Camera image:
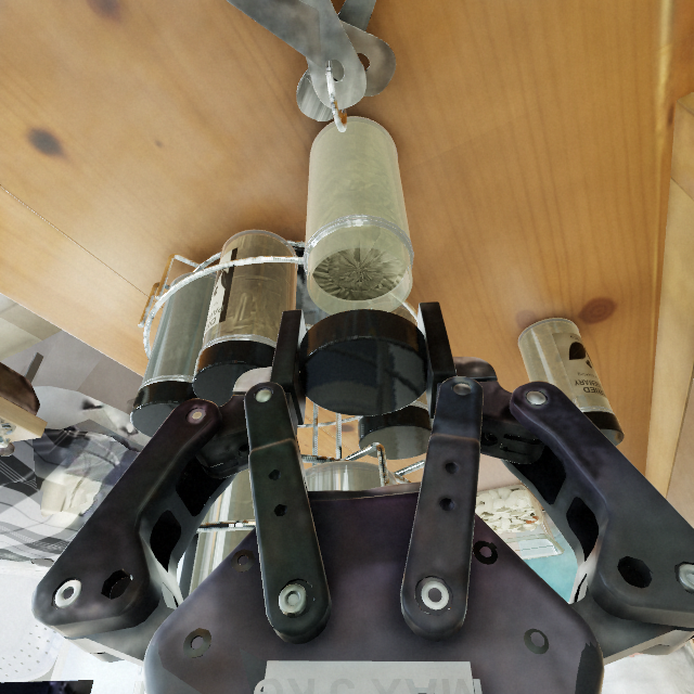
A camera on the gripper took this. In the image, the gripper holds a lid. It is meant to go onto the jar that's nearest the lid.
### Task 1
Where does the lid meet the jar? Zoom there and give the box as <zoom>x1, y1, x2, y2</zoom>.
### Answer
<zoom>230, 180, 470, 420</zoom>
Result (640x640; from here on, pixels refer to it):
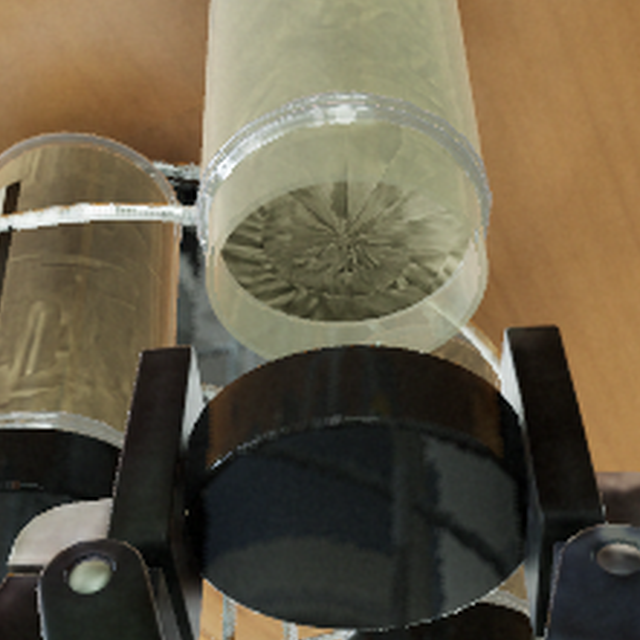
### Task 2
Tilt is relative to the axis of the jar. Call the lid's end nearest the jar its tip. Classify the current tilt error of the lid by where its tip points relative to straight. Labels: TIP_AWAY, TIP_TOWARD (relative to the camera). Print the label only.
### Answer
TIP_AWAY
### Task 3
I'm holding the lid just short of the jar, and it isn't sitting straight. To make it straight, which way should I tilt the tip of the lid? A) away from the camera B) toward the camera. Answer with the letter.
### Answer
B
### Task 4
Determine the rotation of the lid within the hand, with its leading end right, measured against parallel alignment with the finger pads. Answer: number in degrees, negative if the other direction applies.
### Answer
0
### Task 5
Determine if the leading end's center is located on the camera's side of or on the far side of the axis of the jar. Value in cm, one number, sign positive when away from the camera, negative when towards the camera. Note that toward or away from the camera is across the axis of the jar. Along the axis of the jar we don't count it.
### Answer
+0.58
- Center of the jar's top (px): (346, 283)
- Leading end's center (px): (356, 464)
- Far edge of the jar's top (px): (351, 374)
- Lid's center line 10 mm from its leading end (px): (358, 524)
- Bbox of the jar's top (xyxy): [205, 173, 488, 374]
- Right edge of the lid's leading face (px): (527, 457)
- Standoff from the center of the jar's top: 2.76 cm
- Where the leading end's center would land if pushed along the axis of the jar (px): (348, 311)
